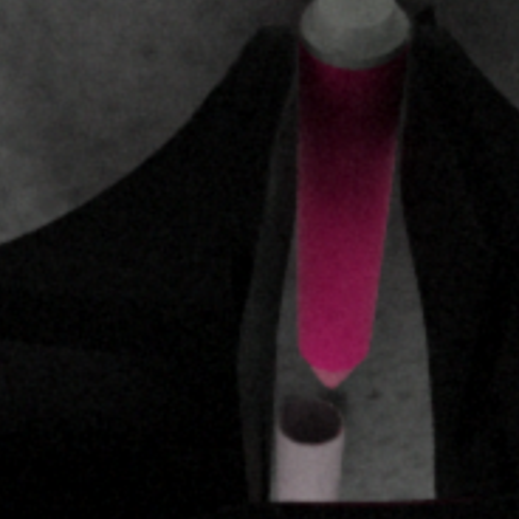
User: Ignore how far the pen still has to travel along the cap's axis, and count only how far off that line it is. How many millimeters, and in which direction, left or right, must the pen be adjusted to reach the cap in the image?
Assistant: 4.2 mm, left

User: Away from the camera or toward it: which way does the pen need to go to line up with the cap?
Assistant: toward

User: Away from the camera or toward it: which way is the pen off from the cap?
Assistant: away

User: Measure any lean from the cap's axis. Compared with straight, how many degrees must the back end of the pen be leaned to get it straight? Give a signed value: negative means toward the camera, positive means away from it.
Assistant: +14.8°

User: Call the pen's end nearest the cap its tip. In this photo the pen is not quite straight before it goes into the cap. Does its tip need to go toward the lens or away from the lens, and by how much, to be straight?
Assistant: Toward the lens, 14.8°
